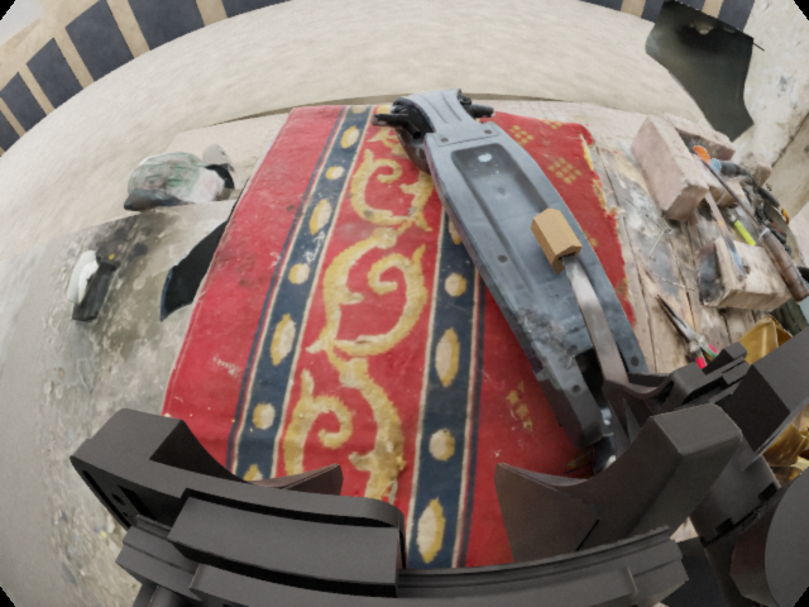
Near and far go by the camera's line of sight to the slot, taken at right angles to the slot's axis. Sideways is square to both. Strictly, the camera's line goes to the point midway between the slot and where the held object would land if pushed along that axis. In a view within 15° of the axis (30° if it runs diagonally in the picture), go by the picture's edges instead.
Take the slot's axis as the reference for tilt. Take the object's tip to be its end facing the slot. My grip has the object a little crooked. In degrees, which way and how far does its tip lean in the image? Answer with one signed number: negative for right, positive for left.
-4.8°
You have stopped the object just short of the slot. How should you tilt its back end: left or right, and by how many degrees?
Right, 4.8°
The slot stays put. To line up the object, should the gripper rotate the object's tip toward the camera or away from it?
Rotate the tip 4.5° toward the camera.
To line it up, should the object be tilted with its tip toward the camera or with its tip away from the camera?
Tilt it 4.5° with its tip toward the camera.
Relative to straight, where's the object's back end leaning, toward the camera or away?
It's leaning toward the camera.
